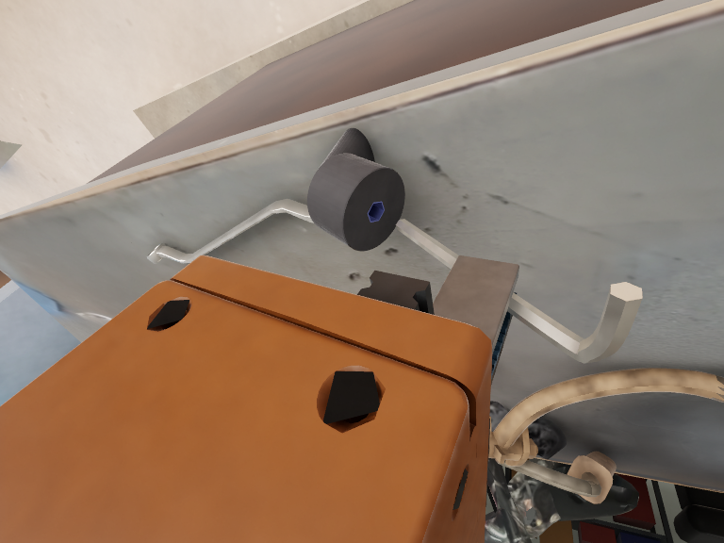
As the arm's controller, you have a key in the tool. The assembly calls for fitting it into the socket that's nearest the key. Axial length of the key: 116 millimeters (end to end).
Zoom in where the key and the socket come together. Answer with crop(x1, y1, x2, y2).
crop(350, 170, 470, 290)
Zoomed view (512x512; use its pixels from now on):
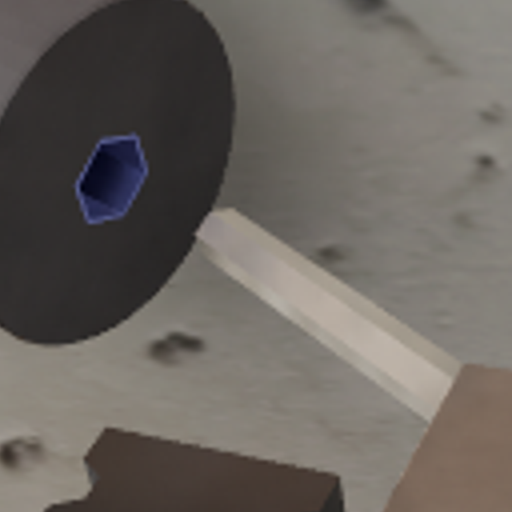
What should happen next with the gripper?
Tilt the key's tail end 5° toward the top of the picture and 14° further from the camera, pivoting on its leading end. Move the key 8.5 mm nearer to the camera. Then push it straight in.
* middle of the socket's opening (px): (112, 179)
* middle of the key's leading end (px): (217, 232)
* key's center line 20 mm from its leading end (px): (307, 293)
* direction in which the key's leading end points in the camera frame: [-0.46, -0.48, 0.74]
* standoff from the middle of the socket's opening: 13.2 mm
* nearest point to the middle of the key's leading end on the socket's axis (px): (184, 214)
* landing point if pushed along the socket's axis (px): (146, 197)
